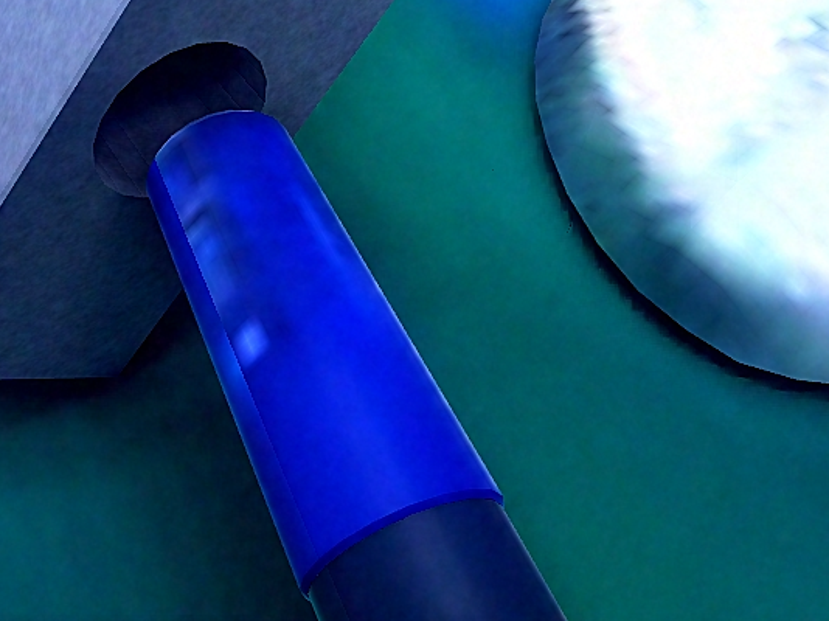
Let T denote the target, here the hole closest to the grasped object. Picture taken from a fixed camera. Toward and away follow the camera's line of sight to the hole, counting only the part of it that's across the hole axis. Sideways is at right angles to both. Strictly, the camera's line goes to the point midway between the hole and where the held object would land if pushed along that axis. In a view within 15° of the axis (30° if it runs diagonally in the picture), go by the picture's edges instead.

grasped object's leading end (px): (214, 157)
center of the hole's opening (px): (182, 123)
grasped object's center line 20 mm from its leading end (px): (289, 311)
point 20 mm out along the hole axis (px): (279, 248)
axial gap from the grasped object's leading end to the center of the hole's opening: 7 mm
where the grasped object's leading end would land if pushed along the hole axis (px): (185, 120)
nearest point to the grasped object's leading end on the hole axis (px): (211, 160)
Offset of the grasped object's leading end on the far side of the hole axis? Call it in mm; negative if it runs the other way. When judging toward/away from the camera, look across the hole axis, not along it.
0
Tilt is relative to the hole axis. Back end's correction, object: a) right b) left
a
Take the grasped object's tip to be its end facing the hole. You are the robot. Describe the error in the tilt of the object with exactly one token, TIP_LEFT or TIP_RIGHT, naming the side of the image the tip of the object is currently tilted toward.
TIP_RIGHT
